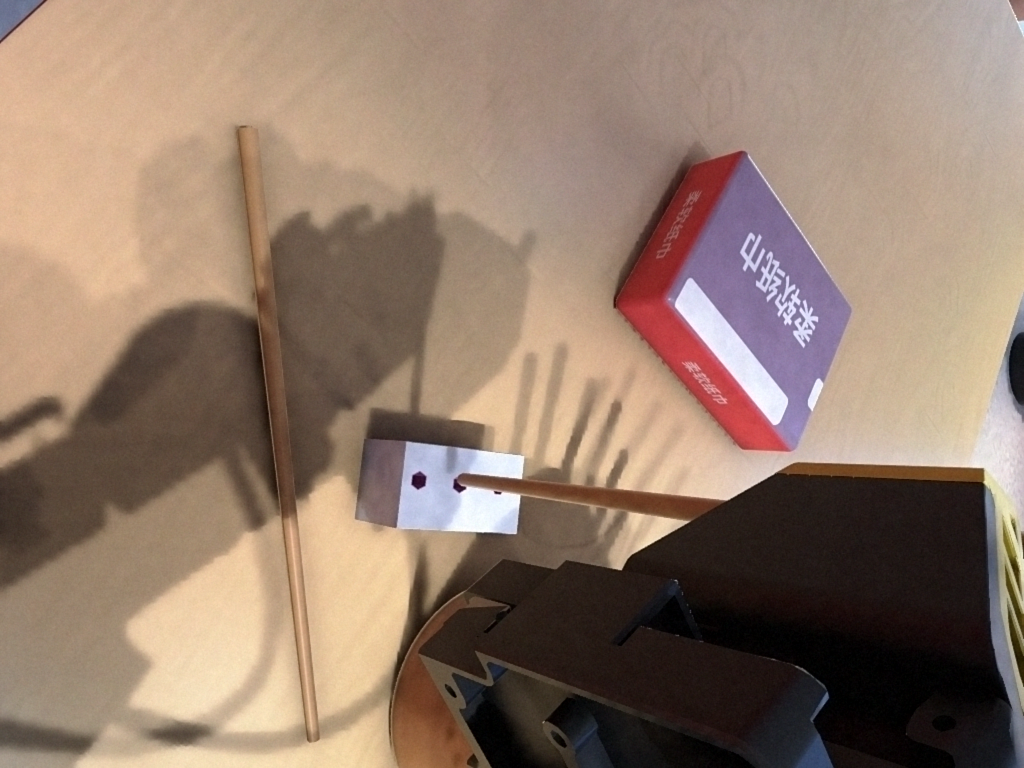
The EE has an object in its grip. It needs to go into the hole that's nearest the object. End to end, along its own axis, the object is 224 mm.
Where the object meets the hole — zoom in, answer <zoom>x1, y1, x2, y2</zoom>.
<zoom>420, 430, 520, 530</zoom>
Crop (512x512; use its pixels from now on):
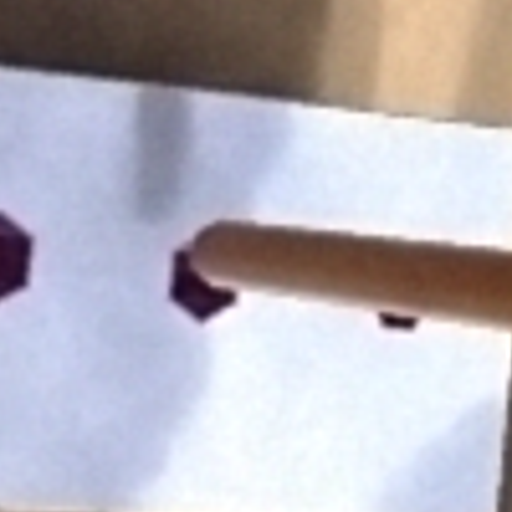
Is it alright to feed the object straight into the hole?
Not yet. Swing the object's tail end 3.4 degrees away from the camera, pivoting on its leading end. Shift the object 1.9 mm down in the image and 5.8 mm away from the camera. Then guide it straight in.
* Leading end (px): [217, 252]
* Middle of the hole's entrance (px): [205, 277]
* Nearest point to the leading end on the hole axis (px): [279, 286]
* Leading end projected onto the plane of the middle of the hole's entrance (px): [143, 244]
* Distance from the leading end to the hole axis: 6.1 mm
